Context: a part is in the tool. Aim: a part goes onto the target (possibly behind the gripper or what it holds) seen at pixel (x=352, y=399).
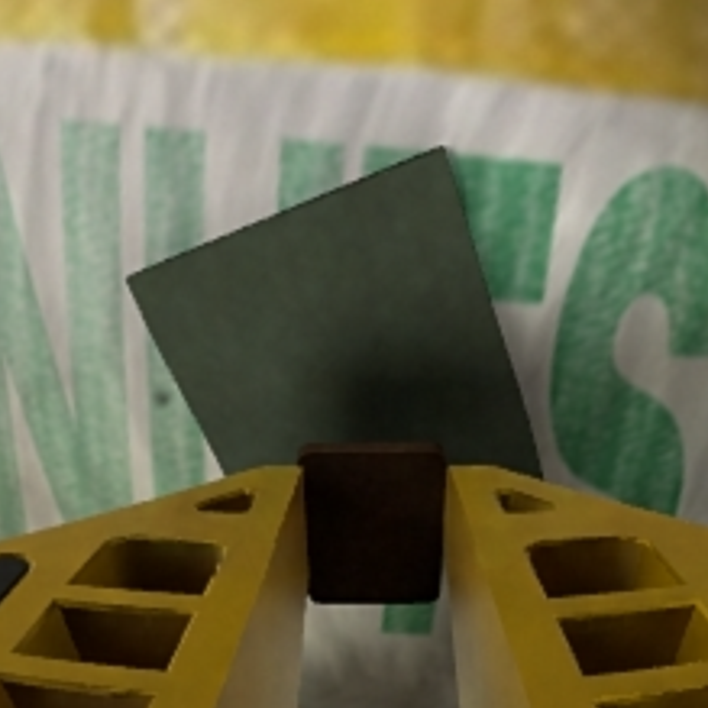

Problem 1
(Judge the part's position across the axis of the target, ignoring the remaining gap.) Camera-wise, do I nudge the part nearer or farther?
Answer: nearer
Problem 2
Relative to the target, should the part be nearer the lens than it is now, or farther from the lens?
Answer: Nearer
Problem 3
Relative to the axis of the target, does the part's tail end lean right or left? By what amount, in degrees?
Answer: 0°
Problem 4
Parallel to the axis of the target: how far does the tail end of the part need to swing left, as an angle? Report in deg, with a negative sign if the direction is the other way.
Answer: 0
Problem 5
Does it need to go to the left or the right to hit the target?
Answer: left
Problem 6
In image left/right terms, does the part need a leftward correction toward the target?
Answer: Yes
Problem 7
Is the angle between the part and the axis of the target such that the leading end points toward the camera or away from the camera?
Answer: Toward
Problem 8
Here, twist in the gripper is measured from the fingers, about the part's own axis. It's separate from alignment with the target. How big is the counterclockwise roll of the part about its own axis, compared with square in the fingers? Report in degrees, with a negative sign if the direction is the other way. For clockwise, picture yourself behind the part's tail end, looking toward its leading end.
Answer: 0
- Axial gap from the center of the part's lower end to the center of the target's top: 26 mm
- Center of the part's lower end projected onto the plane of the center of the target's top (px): [373, 411]
